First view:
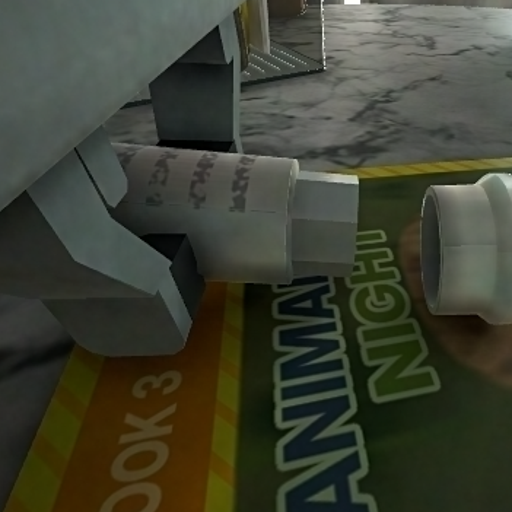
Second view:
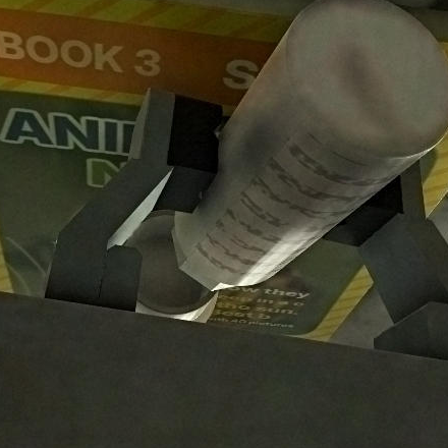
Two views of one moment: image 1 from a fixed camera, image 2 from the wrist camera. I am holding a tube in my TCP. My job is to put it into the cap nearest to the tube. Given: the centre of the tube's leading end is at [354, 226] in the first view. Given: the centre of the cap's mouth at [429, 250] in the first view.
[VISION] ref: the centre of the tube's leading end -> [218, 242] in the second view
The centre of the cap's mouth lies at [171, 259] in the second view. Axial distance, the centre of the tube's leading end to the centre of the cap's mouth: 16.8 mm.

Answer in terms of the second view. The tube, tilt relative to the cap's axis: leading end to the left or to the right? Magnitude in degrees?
right, 0.9°
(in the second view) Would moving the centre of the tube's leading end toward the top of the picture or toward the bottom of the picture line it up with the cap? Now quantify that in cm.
up, 0.16 cm
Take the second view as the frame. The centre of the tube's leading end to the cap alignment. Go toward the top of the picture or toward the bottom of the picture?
up
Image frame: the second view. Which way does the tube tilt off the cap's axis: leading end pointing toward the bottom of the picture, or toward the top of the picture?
up
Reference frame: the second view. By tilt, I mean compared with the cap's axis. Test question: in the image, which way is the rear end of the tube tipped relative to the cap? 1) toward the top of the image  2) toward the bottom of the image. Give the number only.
2
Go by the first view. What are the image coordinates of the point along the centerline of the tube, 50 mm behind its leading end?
[124, 211]
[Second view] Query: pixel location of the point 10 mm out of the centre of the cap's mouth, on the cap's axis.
[181, 243]
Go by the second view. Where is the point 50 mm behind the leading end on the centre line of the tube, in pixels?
[293, 160]
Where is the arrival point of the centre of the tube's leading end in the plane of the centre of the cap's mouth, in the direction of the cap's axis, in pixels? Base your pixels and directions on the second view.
[199, 269]
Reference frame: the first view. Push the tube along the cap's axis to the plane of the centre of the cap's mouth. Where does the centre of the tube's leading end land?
[425, 225]
